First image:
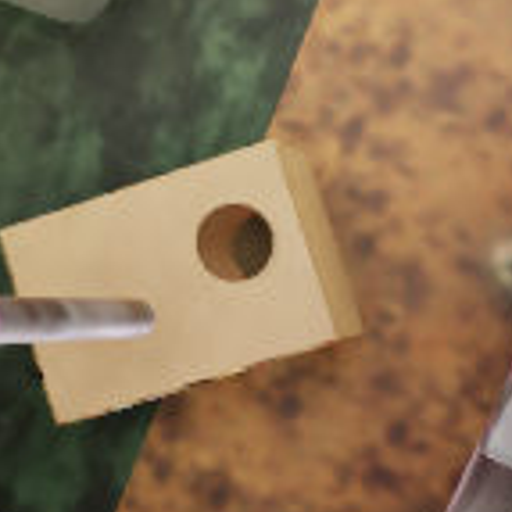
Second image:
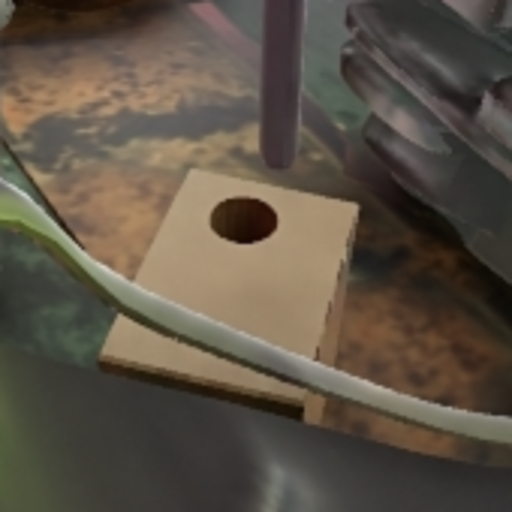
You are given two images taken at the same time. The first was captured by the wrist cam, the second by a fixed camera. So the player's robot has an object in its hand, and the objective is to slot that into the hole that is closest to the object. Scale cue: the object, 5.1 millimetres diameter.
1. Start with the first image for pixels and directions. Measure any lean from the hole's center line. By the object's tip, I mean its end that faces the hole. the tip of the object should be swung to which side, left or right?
left
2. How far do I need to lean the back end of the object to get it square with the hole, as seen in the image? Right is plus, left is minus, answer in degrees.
6°
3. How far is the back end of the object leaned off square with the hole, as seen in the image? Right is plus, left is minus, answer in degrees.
-6°
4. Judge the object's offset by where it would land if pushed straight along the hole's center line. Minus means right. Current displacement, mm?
9.0 mm
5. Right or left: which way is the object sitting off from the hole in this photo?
left
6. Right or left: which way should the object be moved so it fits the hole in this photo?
right
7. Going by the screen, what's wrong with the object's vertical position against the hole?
It's low
